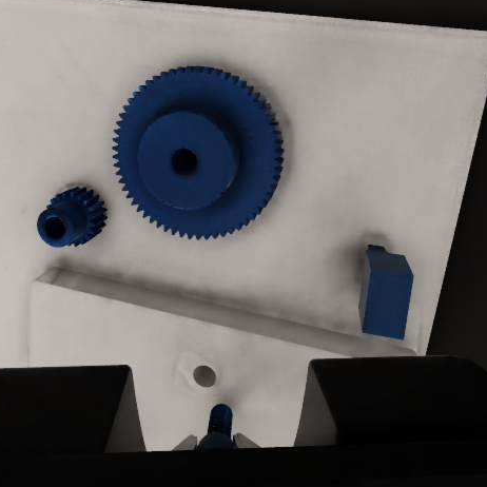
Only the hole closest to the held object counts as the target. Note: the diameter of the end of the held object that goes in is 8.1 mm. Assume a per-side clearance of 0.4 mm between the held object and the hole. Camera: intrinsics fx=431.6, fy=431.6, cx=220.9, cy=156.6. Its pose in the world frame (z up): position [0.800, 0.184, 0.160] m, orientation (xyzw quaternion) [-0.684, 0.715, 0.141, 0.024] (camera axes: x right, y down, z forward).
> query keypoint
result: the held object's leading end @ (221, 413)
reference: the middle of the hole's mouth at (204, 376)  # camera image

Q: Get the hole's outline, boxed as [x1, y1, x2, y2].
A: [193, 365, 216, 387]
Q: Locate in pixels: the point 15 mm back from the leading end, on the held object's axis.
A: (218, 440)
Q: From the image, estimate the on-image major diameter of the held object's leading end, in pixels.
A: 23 px
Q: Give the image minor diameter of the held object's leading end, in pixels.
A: 21 px
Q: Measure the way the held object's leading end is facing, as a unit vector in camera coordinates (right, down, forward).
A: [0.07, 0.00, 1.00]
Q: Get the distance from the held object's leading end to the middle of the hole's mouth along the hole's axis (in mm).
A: 4.6 mm
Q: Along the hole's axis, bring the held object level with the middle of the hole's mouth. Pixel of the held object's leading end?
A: (224, 404)
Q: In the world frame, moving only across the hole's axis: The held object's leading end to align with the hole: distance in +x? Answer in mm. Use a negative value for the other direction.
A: 11.1
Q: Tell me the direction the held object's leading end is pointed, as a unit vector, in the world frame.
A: [-0.17, 0.16, -0.97]
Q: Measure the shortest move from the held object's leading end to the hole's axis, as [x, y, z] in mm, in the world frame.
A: [11.1, 7.0, 0.0]
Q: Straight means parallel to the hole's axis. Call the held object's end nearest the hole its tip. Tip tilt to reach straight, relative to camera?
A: 12° toward the camera.
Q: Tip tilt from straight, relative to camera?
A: 12° away from the camera.
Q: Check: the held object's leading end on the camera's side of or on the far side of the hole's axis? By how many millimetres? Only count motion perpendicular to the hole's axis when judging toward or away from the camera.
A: Far side, 7.8 mm
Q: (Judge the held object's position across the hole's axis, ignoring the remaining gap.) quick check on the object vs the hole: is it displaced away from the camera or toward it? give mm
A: away from the camera, 7.8 mm
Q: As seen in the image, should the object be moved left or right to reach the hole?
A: Left
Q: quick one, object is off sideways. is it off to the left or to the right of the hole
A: to the right
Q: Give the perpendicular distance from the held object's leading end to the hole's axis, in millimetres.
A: 13.1 mm
